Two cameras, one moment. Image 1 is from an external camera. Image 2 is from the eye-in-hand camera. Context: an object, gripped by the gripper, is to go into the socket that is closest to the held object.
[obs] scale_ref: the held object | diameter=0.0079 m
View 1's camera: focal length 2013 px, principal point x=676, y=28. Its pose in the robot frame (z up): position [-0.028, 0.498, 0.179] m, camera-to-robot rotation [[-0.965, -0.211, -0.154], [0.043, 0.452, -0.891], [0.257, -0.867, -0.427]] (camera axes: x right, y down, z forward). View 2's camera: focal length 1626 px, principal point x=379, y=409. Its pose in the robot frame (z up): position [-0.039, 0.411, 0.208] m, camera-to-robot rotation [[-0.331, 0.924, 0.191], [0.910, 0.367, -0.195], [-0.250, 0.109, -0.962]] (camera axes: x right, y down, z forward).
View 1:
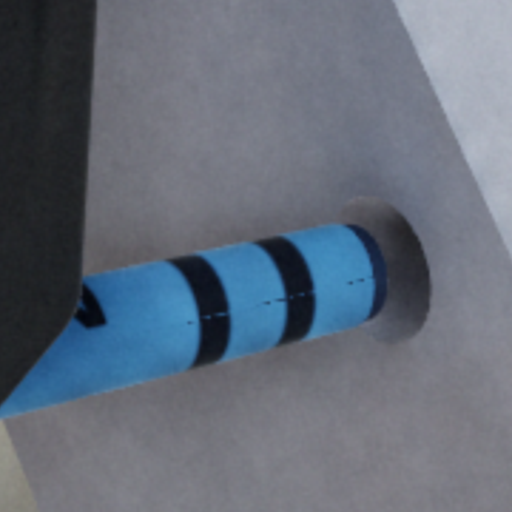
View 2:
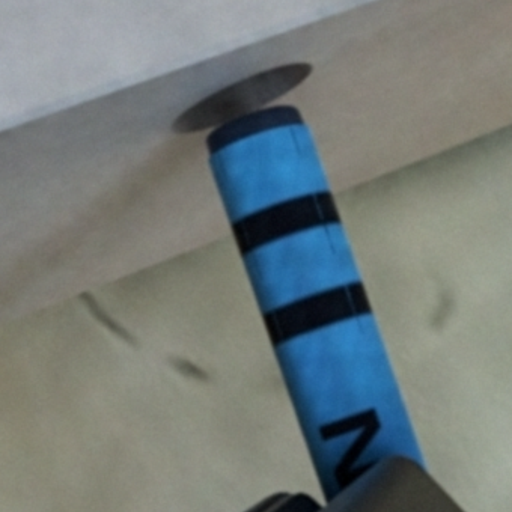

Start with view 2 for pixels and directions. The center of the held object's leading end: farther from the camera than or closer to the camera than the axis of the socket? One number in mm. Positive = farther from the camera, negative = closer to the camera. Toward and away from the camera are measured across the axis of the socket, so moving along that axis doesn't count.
-0.6

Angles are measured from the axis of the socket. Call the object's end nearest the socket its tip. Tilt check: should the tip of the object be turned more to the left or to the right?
left

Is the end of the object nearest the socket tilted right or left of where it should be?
right

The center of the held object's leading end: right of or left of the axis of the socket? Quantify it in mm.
0.1 mm left
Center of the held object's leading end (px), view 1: x=361, y=271
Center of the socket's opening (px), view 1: x=378, y=270
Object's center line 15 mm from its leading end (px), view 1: x=186, y=312
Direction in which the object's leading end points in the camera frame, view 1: [0.70, -0.11, 0.70]
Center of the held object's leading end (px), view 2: x=250, y=121
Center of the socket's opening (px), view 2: x=241, y=98
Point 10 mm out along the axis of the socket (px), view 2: x=297, y=221
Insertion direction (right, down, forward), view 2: [-0.41, -0.91, 0.00]
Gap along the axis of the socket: 1.9 mm
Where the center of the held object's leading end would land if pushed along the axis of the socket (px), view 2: x=240, y=97
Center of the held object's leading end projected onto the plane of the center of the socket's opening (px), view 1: x=380, y=264
